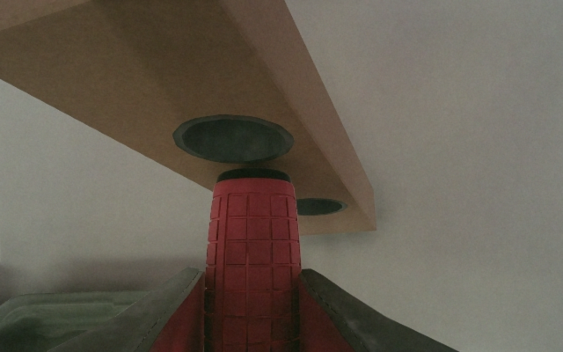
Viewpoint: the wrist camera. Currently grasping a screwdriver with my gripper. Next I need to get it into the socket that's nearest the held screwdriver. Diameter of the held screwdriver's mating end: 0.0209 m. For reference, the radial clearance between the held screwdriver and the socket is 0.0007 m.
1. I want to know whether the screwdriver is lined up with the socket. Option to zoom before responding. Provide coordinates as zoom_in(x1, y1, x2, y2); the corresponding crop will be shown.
zoom_in(100, 20, 430, 350)
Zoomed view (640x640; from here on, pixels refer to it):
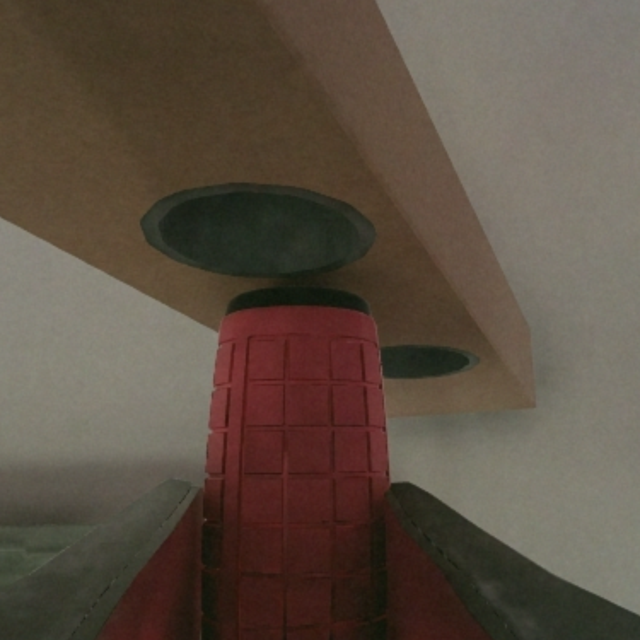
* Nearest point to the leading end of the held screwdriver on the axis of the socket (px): [259, 261]
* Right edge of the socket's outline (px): [358, 241]

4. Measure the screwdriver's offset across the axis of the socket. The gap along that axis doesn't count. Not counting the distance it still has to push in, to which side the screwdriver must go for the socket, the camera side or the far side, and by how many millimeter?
To the camera side, 10.1 mm.

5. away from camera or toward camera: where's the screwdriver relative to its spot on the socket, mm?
away from camera, 10.1 mm
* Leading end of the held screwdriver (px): [298, 292]

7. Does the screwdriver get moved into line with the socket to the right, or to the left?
left
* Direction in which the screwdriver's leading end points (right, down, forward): [-0.01, -0.98, 0.20]
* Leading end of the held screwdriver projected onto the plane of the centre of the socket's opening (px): [299, 271]
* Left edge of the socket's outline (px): [158, 233]
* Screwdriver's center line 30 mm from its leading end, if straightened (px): [293, 545]

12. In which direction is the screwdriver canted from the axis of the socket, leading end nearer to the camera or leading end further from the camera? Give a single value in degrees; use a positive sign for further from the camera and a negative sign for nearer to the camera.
-7
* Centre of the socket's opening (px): [260, 237]
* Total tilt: 7 degrees
